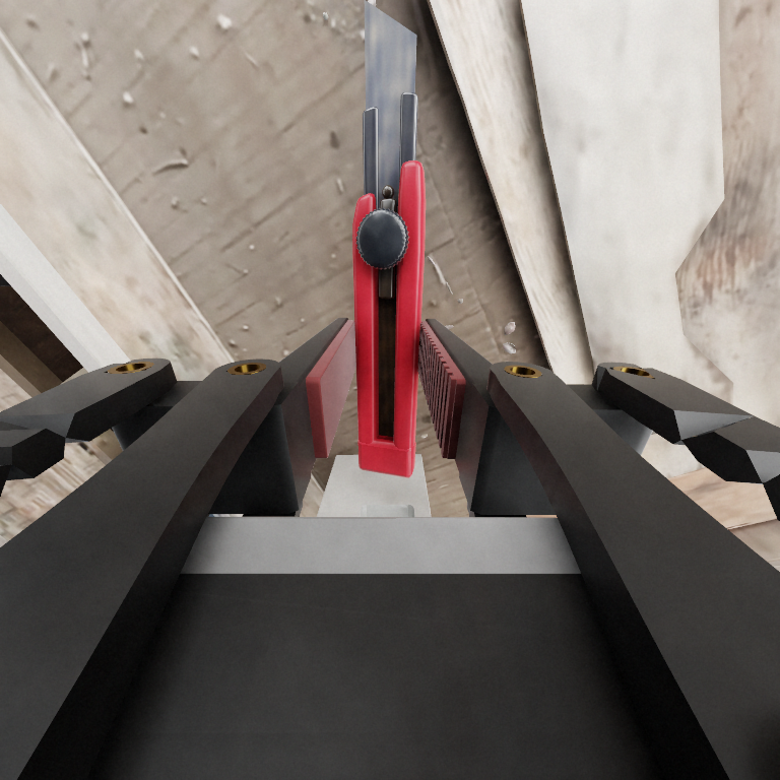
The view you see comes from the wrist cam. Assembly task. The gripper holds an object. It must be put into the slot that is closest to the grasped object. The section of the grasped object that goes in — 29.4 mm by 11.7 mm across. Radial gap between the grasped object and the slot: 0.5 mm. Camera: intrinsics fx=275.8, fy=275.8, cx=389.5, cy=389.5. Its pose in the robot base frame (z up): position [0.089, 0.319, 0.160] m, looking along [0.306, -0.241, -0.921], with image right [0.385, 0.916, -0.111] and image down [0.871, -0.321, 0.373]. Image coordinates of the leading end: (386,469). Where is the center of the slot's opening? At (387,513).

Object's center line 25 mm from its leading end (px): (386,428)
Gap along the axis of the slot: 2.6 cm
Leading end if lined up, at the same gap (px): (385,475)
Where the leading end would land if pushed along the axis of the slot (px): (387,506)
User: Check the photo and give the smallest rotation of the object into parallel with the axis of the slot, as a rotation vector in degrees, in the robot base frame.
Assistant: [1, 2, 1]
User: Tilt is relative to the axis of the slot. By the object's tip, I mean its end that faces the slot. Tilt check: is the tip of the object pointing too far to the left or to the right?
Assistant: left
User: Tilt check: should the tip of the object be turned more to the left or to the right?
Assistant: right
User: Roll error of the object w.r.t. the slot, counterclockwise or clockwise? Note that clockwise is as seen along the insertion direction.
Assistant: Clockwise
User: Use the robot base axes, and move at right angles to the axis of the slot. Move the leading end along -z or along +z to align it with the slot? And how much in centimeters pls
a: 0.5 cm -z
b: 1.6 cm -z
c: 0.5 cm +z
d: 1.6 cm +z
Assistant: c
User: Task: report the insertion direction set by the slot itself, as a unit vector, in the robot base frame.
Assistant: [0.93, -0.37, 0.00]
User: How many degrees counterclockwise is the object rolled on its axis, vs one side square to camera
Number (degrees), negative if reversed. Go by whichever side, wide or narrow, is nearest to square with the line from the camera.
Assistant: -16
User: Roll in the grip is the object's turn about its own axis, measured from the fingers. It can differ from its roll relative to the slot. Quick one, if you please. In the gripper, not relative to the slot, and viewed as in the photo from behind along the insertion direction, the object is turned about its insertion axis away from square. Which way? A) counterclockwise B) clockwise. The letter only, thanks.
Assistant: B
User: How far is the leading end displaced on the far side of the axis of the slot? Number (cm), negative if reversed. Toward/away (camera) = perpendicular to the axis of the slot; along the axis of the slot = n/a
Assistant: 0.5
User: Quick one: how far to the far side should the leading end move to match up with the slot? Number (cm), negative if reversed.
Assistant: -0.5
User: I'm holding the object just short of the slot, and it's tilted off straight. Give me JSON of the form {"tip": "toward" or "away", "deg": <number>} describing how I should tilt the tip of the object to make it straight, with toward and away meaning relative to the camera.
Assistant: {"tip": "away", "deg": 2}
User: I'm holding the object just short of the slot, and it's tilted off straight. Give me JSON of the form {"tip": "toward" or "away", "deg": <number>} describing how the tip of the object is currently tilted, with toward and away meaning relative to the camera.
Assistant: {"tip": "toward", "deg": 2}
